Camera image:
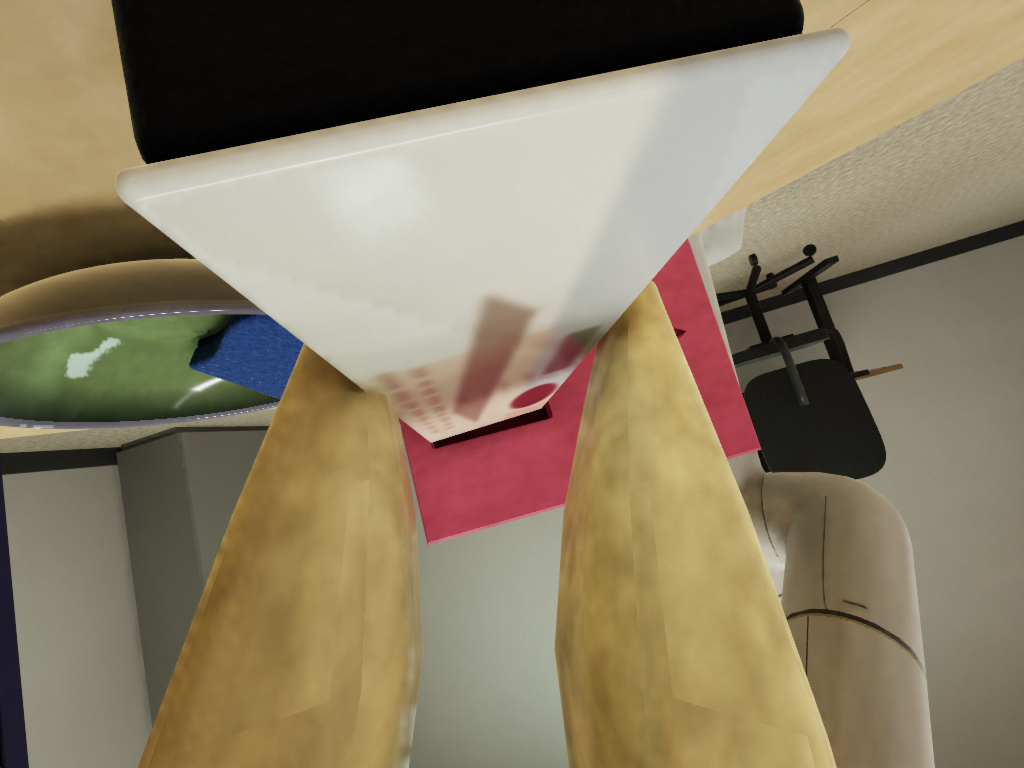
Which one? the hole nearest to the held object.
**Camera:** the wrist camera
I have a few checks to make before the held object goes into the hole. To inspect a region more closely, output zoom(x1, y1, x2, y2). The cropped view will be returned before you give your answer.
zoom(200, 40, 810, 650)
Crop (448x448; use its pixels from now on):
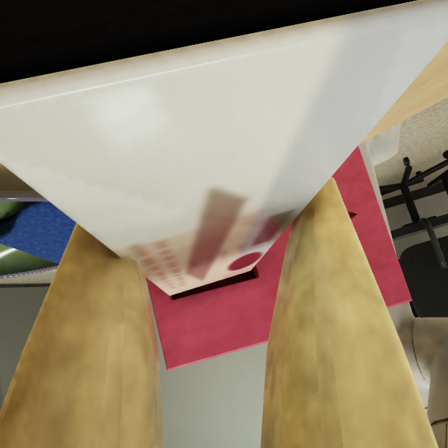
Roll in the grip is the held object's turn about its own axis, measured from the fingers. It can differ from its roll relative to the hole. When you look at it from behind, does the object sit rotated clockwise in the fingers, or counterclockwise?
counterclockwise
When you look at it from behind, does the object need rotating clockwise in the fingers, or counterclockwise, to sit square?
clockwise
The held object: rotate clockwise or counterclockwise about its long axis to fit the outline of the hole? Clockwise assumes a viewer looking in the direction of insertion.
Clockwise
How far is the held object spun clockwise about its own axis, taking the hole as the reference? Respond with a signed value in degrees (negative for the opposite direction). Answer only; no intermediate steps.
-3
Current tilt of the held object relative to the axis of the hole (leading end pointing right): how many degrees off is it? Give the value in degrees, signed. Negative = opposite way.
-1
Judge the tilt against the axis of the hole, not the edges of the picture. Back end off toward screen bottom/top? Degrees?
Toward screen top, 3°
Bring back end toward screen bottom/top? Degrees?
Toward screen bottom, 3°
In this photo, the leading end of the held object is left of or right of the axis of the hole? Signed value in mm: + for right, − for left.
-3.0
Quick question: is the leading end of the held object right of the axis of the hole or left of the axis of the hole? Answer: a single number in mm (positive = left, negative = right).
3.0
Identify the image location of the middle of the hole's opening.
x=206, y=251
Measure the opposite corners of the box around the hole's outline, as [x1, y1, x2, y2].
[153, 205, 259, 300]
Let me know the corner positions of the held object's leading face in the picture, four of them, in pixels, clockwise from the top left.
x=150, y=229, x=229, y=207, x=251, y=270, x=169, y=296
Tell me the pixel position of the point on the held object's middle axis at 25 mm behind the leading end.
x=200, y=238
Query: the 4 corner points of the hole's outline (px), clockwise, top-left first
x=153, y=225, x=239, y=205, x=259, y=277, x=170, y=300
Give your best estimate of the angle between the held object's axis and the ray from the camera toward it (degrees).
13
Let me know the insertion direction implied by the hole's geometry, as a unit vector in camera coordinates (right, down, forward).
[-0.07, 0.16, 0.98]
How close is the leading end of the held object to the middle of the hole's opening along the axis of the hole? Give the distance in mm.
Unclear when looking along the axis: probably 1 to 21 mm. A look from the side would help.
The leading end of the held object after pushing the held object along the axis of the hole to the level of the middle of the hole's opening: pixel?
x=200, y=251
